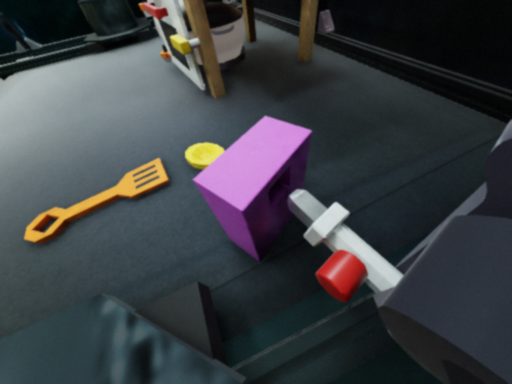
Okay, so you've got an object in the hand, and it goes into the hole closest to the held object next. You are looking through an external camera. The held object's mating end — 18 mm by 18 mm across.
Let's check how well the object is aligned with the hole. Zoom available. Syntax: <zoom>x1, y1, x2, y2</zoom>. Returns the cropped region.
<zoom>230, 130, 440, 340</zoom>
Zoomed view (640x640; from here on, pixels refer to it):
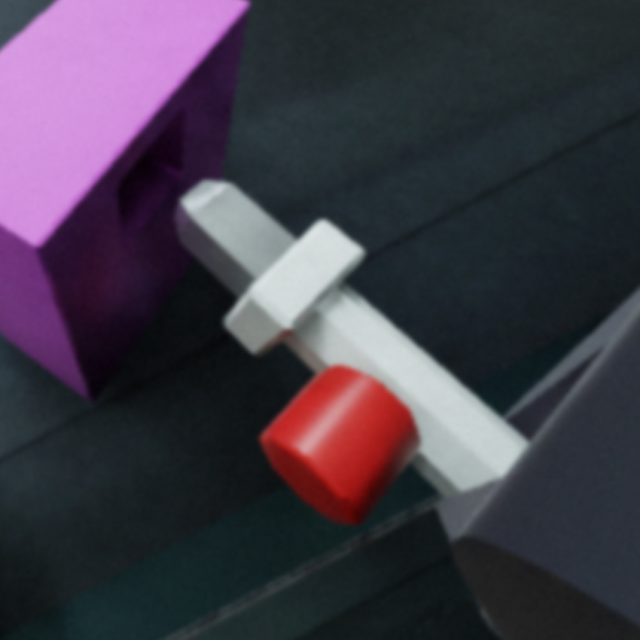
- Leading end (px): (187, 197)
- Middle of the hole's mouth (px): (153, 179)
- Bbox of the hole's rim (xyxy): [116, 103, 185, 250]
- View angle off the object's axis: 77 degrees
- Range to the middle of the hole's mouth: 9.5 cm
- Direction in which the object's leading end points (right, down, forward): [-0.65, -0.66, 0.37]
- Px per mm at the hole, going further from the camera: 1.9
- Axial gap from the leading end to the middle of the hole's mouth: 6 mm
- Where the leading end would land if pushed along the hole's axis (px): (157, 182)
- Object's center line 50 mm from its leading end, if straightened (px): (516, 364)
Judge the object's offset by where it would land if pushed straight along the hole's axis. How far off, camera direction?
3 mm too far from the camera.
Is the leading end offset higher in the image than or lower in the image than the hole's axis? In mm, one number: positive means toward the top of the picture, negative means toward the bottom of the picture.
0
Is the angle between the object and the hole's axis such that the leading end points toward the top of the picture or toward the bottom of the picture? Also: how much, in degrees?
Up, 15 degrees
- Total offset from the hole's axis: 3 mm
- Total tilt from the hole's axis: 15 degrees
